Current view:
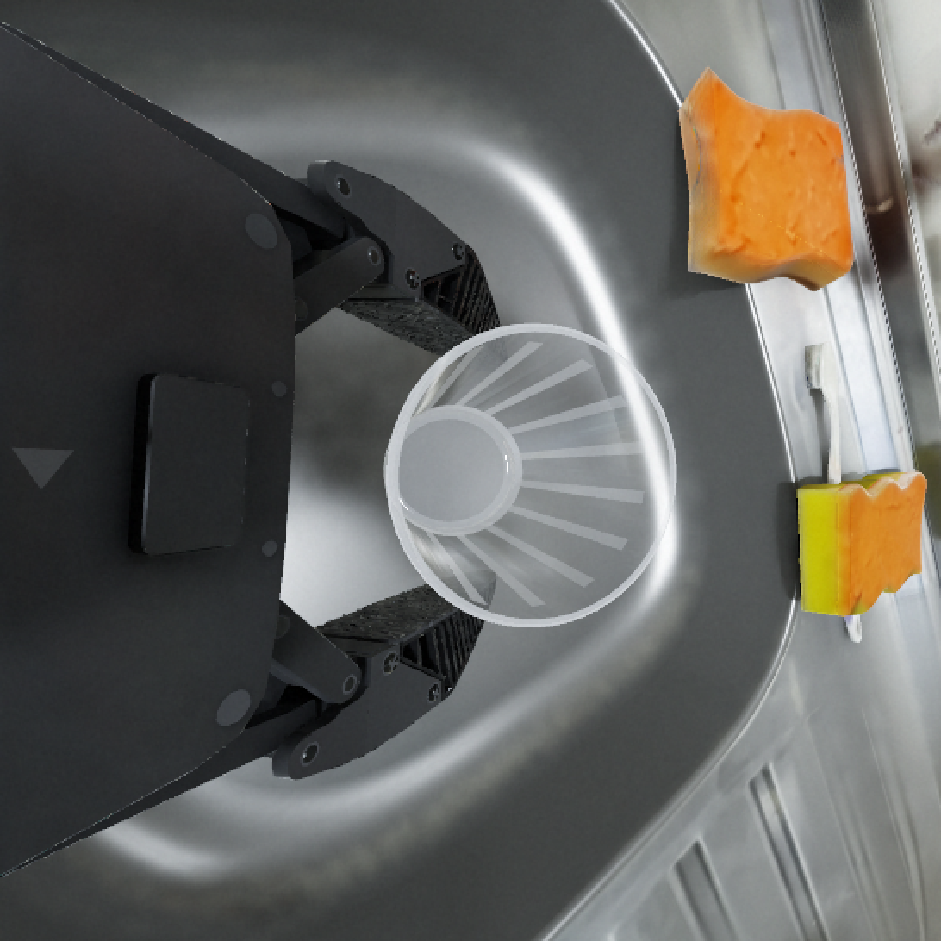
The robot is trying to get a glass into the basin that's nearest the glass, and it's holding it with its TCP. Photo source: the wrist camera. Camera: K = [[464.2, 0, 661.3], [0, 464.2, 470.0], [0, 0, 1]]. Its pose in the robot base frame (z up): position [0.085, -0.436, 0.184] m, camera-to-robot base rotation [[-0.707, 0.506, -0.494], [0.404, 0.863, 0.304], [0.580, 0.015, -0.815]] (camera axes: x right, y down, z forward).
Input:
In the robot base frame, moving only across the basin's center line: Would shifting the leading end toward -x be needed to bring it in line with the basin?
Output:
No
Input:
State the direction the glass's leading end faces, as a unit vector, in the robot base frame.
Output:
[0.03, -0.01, -1.00]
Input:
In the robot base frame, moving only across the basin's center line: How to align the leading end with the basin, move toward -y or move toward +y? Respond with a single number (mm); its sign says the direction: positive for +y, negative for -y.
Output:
-14.6
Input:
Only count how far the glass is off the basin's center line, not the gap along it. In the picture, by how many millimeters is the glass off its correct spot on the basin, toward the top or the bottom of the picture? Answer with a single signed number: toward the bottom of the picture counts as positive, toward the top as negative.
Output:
+3.6 mm
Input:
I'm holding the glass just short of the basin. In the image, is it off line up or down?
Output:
down
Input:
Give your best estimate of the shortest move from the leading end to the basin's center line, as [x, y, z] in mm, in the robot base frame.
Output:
[18.4, -14.6, 0.0]
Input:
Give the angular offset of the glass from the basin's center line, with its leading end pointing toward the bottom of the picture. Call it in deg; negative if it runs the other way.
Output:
0.2
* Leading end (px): (453, 470)
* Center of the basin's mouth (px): (399, 463)
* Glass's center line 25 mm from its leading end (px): (466, 471)
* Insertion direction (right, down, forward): [-0.58, -0.02, 0.81]
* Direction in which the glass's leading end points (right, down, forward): [-0.61, -0.01, 0.80]
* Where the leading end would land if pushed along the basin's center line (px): (448, 470)
